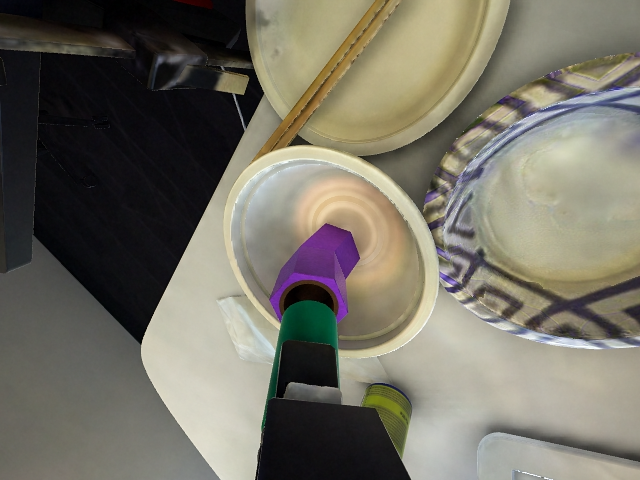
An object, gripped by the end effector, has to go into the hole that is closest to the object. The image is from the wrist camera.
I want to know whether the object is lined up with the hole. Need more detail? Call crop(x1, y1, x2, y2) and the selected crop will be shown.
crop(240, 240, 370, 370)
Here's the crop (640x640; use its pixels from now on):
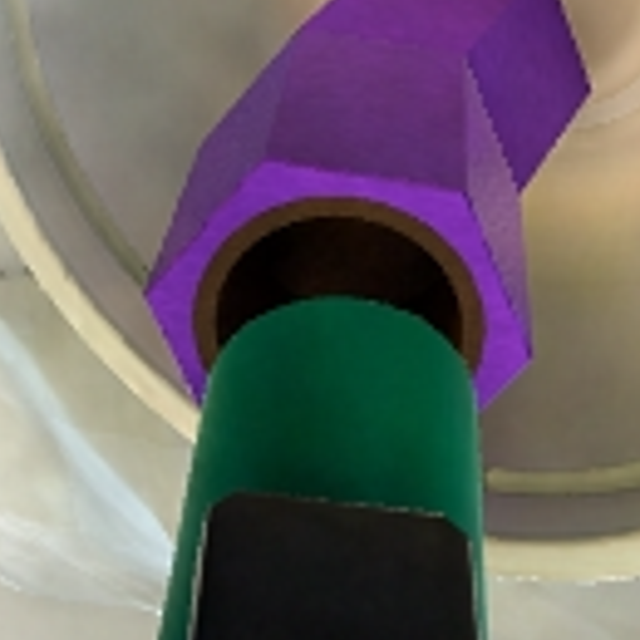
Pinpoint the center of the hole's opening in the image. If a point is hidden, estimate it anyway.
(338, 328)
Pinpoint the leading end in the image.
(340, 405)
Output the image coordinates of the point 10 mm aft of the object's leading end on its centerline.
(336, 471)
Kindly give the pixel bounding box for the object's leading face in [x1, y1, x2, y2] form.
[205, 294, 476, 507]
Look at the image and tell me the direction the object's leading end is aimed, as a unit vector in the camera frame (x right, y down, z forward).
[0.01, -0.43, 0.90]
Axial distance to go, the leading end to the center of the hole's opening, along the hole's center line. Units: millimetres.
19.9 mm
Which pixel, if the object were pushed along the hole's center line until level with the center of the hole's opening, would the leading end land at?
(352, 309)
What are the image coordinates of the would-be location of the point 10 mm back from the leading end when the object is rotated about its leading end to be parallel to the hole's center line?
(333, 461)
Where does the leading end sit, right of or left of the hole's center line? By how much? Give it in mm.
right, 1.4 mm
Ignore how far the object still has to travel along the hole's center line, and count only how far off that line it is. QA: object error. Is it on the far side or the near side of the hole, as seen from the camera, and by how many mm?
Near side, 2.7 mm
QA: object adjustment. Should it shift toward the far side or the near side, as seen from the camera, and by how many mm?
Far side, 2.7 mm
